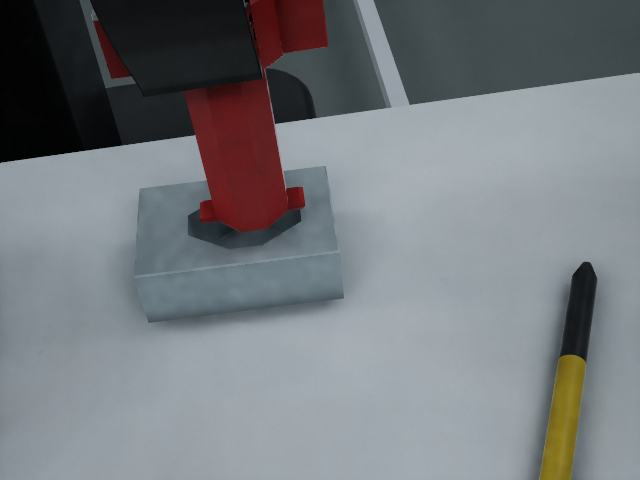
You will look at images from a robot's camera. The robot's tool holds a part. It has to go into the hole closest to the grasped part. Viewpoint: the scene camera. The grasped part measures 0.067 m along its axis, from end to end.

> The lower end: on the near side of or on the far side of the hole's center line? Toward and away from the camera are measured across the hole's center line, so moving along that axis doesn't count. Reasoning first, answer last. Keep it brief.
Lower end at (253, 210), hole at (244, 218)
Gap along the axis ≈ 4.3 mm
Pushed straight in, it lands at (255, 221)
Its miss has a component of 5.0 px to the near side
Scale that way ≈ 2.43 px/mm
Offset = 5.0 / 2.43 = 2.1 mm
=> Near side
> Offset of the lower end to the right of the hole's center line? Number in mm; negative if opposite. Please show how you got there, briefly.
Lower end at (253, 210), hole at (244, 218)
Gap along the axis ≈ 4.3 mm
Pushed straight in, it lands at (255, 221)
Its miss has a component of 10.6 px right
Scale that way ≈ 3.54 px/mm
Offset = 10.6 / 3.54 = 3.0 mm
=> +3.0
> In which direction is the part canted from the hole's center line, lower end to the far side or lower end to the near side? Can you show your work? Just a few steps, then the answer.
If it were straight, the part would be seen about 47° from end-on
It's seen about 51° from end-on
Its rear end leans 51 - 47 = 4° to the far side, so its lower end points to the near side
=> Near side
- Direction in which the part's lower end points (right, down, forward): [0.11, 0.73, 0.67]
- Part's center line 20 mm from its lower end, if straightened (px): (243, 155)
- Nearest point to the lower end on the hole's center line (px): (242, 207)
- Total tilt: 4 deg
